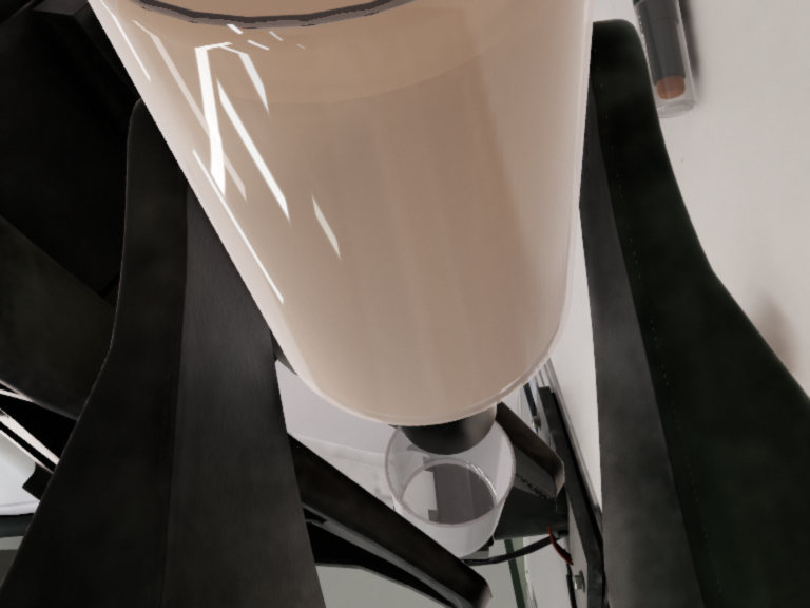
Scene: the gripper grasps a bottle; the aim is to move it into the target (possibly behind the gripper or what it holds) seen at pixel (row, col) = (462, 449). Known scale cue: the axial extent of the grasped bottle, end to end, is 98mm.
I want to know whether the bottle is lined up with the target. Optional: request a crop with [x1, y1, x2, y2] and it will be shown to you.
[220, 160, 650, 590]
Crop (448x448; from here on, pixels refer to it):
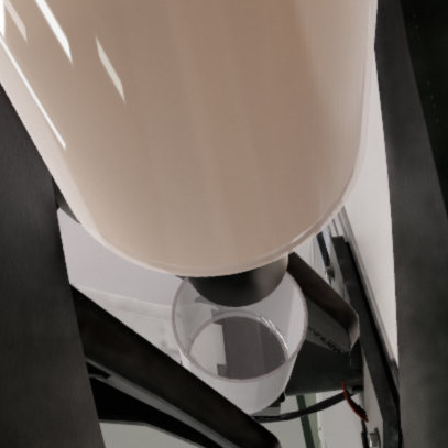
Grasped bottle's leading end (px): (236, 261)
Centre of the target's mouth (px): (239, 314)
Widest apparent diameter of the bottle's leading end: 103 px
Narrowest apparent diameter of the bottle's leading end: 94 px
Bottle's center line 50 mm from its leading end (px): (197, 81)
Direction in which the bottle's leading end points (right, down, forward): [0.13, 0.50, 0.86]
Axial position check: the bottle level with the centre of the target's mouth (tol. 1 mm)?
No
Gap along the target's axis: 11.2 mm
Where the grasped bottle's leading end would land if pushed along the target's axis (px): (235, 288)
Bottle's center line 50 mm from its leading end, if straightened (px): (244, 76)
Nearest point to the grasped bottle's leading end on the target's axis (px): (240, 289)
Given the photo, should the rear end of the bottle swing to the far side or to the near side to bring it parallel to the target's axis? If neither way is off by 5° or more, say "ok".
ok
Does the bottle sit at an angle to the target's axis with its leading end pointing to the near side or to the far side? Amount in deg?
Far side, 1°
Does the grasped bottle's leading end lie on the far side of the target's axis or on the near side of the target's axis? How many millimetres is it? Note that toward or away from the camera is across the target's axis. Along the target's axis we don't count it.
Far side, 4.6 mm
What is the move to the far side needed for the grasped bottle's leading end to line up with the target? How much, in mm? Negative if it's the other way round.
-4.6
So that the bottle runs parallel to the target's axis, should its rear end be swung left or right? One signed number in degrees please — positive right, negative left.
6
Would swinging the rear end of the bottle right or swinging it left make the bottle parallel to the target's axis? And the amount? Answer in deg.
Right, 6°
